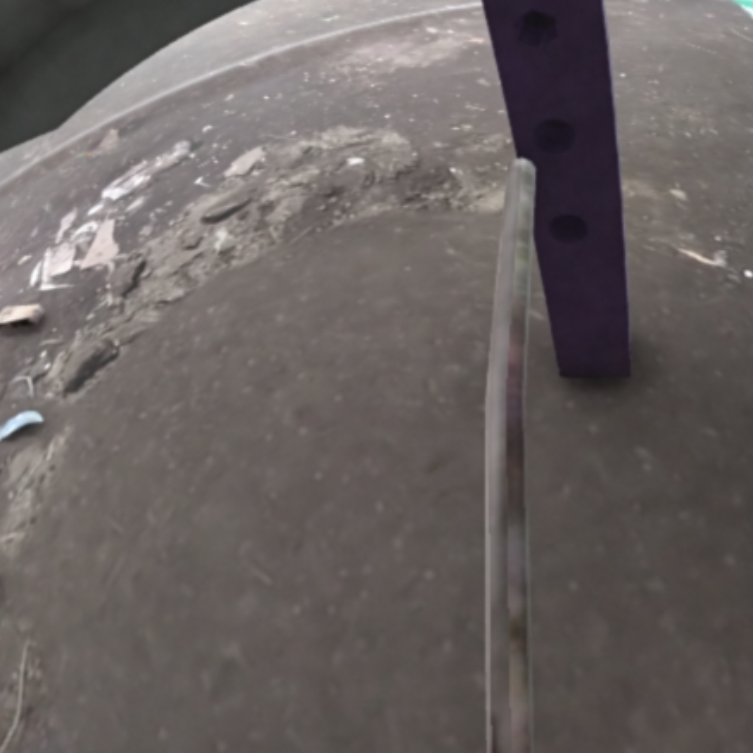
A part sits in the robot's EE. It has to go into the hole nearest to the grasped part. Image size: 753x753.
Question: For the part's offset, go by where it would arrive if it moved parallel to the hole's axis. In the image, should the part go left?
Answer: No
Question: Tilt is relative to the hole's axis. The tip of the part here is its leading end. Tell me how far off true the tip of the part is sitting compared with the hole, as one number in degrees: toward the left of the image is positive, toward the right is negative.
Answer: 4.3°
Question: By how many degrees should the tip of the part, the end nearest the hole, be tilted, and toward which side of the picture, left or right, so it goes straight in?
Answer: 4.3° to the right
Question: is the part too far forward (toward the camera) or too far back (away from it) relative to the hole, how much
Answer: too far forward, 1 mm
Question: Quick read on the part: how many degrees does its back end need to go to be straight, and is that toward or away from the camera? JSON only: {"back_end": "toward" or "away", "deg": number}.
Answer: {"back_end": "toward", "deg": 5.2}
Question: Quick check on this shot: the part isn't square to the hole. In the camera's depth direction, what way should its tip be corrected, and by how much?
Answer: Away from the camera, 5.2°
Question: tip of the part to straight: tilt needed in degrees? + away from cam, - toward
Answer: +5.2°
